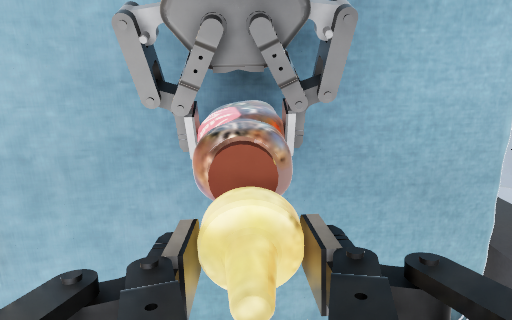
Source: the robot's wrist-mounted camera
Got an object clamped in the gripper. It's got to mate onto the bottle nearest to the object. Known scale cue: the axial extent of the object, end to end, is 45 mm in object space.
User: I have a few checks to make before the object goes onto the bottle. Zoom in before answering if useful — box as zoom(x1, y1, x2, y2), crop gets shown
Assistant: zoom(90, 30, 380, 320)
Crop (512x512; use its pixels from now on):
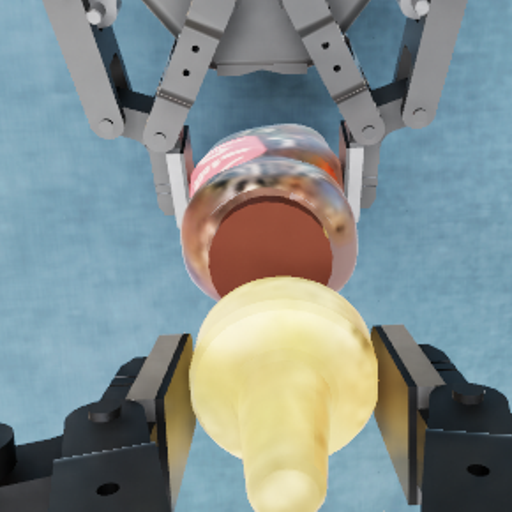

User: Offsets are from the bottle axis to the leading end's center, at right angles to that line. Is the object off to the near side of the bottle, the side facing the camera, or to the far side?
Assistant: far

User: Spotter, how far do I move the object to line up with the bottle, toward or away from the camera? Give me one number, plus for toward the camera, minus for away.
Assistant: +9.9 mm

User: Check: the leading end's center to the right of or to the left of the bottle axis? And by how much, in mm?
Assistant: right, 1.8 mm

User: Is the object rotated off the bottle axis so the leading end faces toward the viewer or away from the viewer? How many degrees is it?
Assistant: toward, 1°
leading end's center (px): (283, 357)
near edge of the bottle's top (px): (266, 202)
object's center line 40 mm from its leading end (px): (287, 467)
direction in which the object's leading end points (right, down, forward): [-0.03, -0.29, 0.96]
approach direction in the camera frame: [-0.05, -0.27, 0.96]
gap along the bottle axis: 40.3 mm
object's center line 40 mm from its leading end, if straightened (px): (291, 463)
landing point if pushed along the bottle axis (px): (278, 294)
